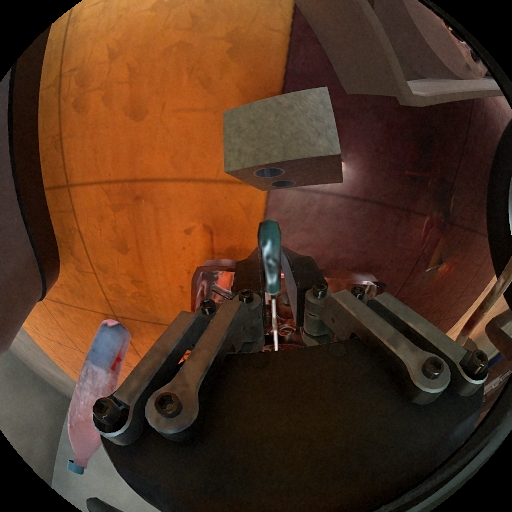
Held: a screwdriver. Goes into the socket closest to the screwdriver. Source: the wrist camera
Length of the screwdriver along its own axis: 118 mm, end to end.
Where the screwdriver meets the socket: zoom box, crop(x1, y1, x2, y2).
crop(170, 140, 340, 310)
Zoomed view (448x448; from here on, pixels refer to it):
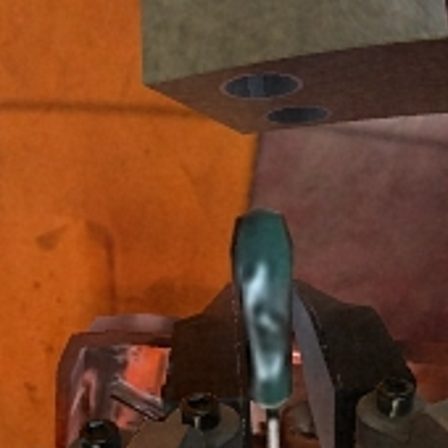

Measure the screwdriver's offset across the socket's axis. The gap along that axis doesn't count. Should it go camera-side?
Yes.

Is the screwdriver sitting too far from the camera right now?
Yes

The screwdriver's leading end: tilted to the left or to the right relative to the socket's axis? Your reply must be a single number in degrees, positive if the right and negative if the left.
-1

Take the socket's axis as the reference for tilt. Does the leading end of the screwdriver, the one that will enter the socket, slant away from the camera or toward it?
toward

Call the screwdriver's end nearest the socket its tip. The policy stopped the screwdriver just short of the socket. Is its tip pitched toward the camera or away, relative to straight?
Its tip is pitched toward the camera.

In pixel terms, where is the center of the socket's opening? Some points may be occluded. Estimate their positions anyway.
(261, 86)

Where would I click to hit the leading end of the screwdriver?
(259, 205)

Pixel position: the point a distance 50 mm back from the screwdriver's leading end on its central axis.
(271, 411)

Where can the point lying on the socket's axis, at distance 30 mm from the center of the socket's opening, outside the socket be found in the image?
(269, 213)

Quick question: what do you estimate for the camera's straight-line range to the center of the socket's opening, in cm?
13.3 cm

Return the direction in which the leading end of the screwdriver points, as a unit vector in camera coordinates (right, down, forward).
[-0.07, -0.99, -0.15]

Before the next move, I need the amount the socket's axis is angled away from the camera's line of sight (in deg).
72°

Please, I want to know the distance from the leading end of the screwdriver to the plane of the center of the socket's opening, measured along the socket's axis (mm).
27 mm

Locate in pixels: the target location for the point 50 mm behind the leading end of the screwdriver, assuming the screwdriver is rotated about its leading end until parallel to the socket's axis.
(269, 416)

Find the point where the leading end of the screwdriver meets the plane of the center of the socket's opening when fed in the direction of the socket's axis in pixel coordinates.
(252, 92)
